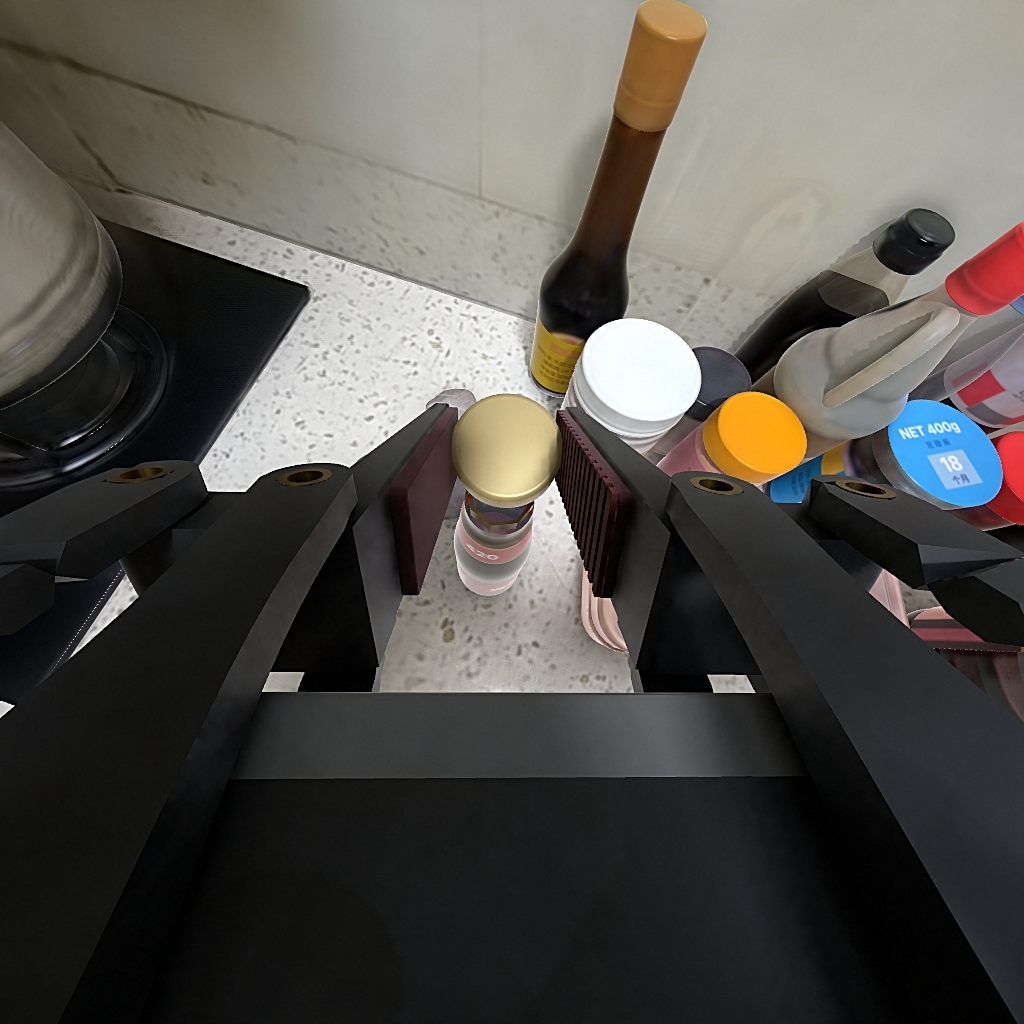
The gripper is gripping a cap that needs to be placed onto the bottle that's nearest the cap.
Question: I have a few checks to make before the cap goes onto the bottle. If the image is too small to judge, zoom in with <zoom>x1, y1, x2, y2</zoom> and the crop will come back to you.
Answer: <zoom>400, 340, 620, 560</zoom>
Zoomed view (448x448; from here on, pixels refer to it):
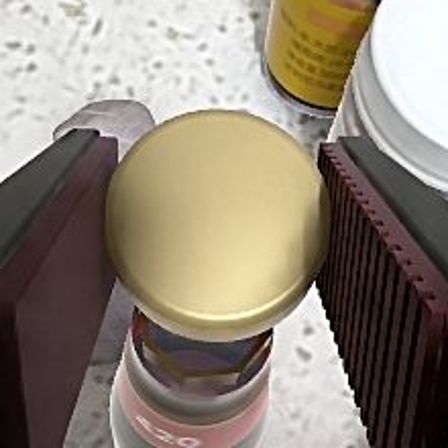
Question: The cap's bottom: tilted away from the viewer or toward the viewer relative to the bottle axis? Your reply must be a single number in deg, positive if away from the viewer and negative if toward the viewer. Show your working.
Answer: If it were straight, the cap would be seen about 27° from end-on
It's seen about 17° from end-on
Its top leans 27 - 17 = 10° toward the viewer, so its bottom points away from the viewer
So: 10
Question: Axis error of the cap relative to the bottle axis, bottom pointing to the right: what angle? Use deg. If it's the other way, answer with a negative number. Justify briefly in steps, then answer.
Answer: Bottom at (217, 238)
10 mm back along its center line: (218, 218)
If it were straight, that would be at (222, 208)
The difference has a component of 2.4 px to the left
At about 6.88 px/mm, that's 2.4 / 6.88 = 0.3 mm
Its top leans asin(0.3 / 10) = 2° that way, so its bottom points to the right
So: 2
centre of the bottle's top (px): (205, 313)
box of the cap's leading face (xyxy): [111, 139, 322, 342]
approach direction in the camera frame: [-0.09, 0.30, 0.95]
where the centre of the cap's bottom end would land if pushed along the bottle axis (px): (204, 313)
